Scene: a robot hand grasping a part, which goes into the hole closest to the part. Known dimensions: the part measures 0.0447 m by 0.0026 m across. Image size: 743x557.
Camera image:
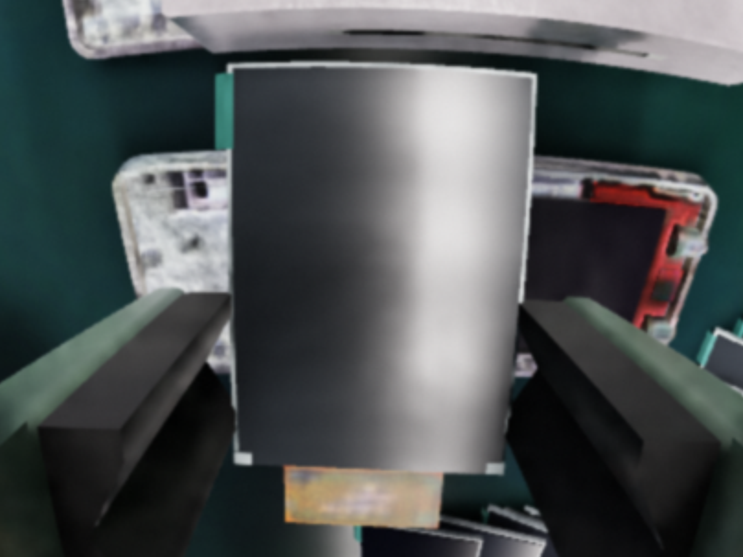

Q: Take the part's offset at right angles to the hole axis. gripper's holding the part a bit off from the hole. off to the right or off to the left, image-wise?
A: to the left
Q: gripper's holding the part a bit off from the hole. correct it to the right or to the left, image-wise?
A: to the right
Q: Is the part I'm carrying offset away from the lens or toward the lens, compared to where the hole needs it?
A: It's offset toward the lens.
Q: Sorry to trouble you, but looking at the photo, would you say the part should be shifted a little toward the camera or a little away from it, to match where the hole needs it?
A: away
